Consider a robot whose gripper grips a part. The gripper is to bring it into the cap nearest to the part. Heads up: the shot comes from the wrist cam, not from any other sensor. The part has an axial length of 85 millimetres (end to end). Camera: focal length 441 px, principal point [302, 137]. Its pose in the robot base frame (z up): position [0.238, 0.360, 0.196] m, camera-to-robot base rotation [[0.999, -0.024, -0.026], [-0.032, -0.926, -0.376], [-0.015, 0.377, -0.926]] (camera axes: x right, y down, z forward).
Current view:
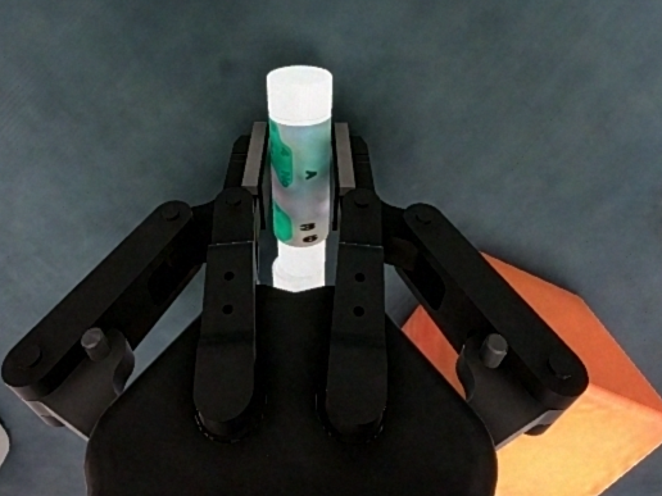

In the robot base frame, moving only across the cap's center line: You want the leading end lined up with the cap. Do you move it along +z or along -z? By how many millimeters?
4.7 mm -z
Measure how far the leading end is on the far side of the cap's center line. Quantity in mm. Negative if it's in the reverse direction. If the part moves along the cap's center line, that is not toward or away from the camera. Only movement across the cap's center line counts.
-4.8
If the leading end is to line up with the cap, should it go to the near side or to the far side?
far side
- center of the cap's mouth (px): [298, 265]
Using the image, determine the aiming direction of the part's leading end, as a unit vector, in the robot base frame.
[-0.02, -1.00, -0.06]
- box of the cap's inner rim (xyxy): [275, 251, 320, 280]
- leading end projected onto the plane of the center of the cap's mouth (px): [302, 272]
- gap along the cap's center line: 6.5 mm
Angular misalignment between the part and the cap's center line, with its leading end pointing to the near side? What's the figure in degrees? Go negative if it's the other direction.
-4
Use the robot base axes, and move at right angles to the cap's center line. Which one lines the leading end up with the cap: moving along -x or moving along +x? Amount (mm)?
1.9 mm -x
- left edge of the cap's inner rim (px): [275, 266]
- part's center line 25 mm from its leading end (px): [301, 213]
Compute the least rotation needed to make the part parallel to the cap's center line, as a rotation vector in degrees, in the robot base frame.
[-3, 0, 1]
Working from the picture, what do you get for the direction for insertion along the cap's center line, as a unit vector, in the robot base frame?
[0.00, -1.00, 0.00]
